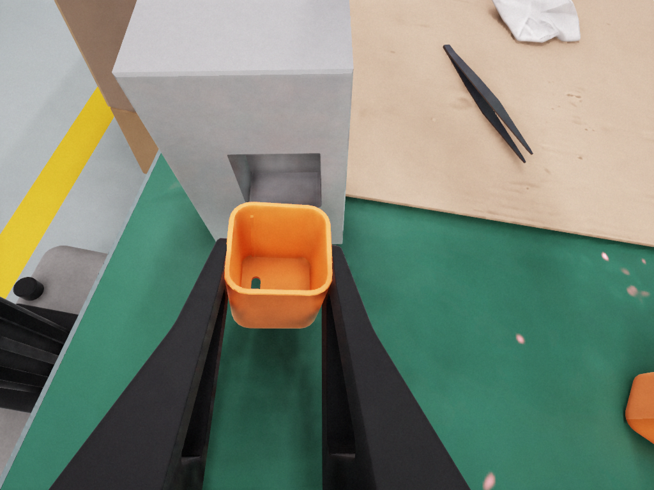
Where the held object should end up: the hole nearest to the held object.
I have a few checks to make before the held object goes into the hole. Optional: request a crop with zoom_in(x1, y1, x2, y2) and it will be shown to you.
zoom_in(130, 100, 390, 360)
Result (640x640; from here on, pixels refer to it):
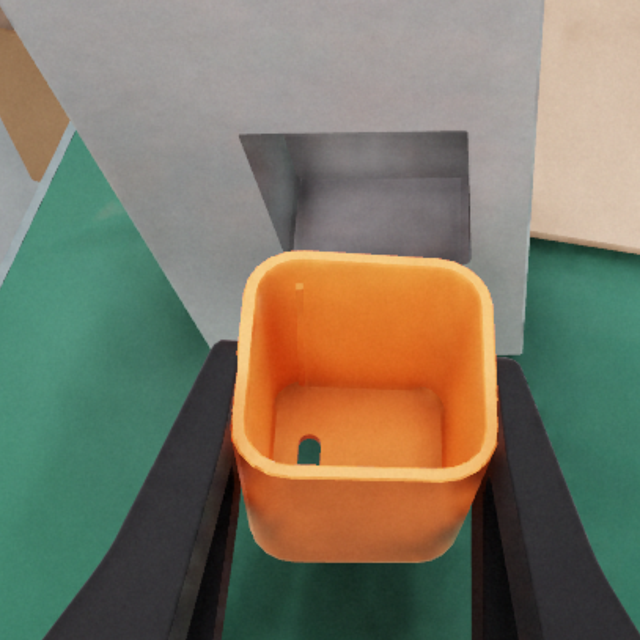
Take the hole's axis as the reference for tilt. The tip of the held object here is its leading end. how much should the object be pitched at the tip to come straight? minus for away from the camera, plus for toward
+4°
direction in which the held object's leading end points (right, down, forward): [-0.04, -0.87, 0.50]
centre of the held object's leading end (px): (365, 322)
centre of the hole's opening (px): (368, 206)
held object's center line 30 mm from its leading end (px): (360, 514)
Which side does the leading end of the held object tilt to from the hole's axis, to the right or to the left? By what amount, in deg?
left, 1°
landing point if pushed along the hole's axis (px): (372, 199)
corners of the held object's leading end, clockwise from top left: (271, 245), (469, 258), (439, 381), (279, 375)
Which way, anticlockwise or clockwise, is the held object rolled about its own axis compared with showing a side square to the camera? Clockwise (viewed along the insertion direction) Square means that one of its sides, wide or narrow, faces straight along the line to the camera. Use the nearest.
clockwise
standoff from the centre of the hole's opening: 22.1 mm
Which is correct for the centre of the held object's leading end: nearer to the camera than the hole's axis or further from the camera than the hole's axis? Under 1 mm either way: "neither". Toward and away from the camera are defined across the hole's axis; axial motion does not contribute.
nearer
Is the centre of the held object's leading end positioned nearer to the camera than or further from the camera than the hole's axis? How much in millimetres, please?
nearer, 2.0 mm
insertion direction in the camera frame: [-0.01, -0.90, 0.44]
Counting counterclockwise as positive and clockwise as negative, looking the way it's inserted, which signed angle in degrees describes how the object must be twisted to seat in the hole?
10°
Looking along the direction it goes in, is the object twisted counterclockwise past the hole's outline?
No.
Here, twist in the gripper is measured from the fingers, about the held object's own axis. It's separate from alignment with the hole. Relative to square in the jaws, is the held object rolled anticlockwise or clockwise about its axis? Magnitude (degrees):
anticlockwise, 1°
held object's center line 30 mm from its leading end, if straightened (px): (355, 519)
